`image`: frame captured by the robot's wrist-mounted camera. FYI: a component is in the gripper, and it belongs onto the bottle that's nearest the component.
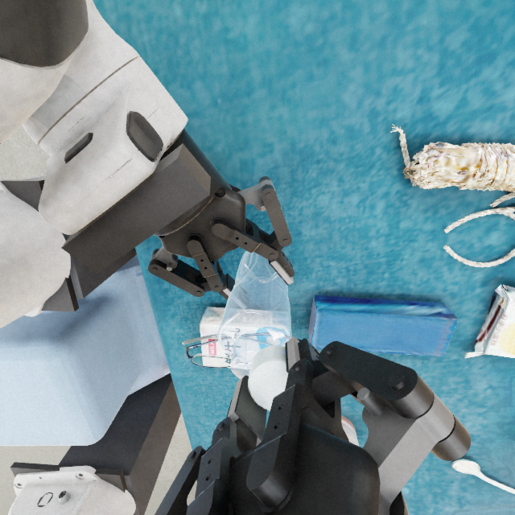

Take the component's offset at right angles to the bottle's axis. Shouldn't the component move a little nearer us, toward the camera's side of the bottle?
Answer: No
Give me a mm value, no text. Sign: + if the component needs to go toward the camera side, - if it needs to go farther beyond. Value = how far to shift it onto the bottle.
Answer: -5.6
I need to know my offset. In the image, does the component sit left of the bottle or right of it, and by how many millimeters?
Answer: Right of it, 17.0 mm
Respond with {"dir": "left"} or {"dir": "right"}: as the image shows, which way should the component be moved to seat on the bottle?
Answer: {"dir": "left"}
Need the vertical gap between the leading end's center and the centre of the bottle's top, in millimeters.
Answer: 5.7 mm
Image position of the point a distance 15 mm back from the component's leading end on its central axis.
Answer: x=277, y=383
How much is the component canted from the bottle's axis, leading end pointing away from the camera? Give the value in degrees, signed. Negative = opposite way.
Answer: 13
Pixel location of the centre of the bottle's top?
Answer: x=251, y=368
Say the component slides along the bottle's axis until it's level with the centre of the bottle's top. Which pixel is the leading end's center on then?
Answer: x=277, y=364
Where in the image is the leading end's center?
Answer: x=277, y=370
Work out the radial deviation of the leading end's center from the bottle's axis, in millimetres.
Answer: 17.9 mm
